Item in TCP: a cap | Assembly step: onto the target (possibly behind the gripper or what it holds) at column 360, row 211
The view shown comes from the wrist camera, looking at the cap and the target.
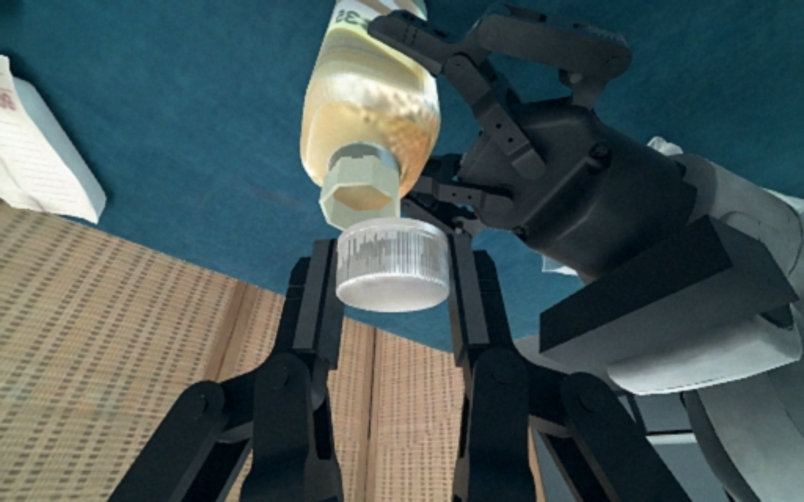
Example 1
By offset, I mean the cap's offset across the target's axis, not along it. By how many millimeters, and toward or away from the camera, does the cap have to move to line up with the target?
4.9 mm away from the camera.
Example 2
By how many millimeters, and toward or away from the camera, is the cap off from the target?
4.9 mm toward the camera.
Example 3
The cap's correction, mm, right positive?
-12.4 mm
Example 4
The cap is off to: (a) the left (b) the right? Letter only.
b
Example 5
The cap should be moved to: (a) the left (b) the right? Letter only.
a
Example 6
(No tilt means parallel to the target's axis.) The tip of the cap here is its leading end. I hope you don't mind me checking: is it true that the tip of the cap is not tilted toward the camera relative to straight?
No
